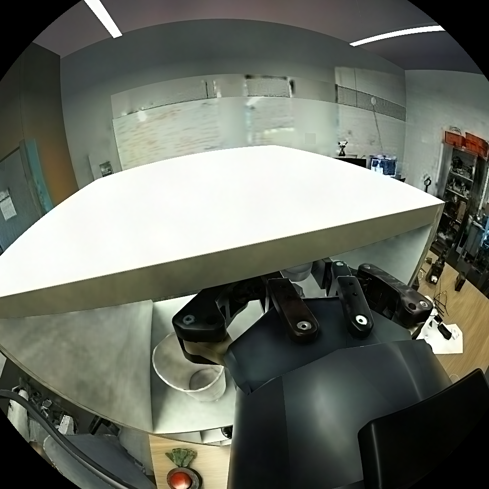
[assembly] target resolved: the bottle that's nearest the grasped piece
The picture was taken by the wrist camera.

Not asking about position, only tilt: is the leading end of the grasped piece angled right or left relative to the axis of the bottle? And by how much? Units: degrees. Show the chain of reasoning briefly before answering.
Leading end at [294, 268]
10 mm back along its center line: [295, 260]
If it were straight, that would be at [294, 258]
The difference has a component of 0.6 px right
At about 1.26 px/mm, that's 0.6 / 1.26 = 0.5 mm
Its upper end leans asin(0.5 / 10) = 3° that way, so its leading end points left
=> Left, 3 deg
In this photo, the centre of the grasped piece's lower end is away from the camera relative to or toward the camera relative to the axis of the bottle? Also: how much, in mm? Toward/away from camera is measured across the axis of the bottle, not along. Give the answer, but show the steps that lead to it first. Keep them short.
Leading end at [294, 268], bottle at [291, 291]
Gap along the axis ≈ 22.4 mm
Pushed straight on, it lands at [292, 288]
Its miss has a component of 3.6 px away from the camera
Scale that way ≈ 0.8 px/mm
Offset = 3.6 / 0.8 = 4.5 mm
=> Away, 4.5 mm
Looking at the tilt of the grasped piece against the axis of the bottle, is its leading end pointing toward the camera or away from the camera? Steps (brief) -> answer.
If it were straight, the grasped piece would be seen about 51° from end-on
It's seen about 41° from end-on
Its upper end leans 51 - 41 = 10° toward the camera, so its leading end points away from the camera
=> Away
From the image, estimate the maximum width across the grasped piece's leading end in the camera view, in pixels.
34 px
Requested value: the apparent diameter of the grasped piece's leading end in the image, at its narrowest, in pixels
26 px
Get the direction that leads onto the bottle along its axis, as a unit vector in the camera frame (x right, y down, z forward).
[0.08, 0.84, 0.53]
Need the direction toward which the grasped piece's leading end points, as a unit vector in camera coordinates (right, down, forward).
[0.07, 0.73, 0.68]
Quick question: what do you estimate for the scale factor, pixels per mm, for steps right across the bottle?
1.1
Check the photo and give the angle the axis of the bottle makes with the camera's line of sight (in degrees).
44 deg
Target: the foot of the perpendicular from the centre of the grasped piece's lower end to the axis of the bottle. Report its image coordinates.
[293, 272]
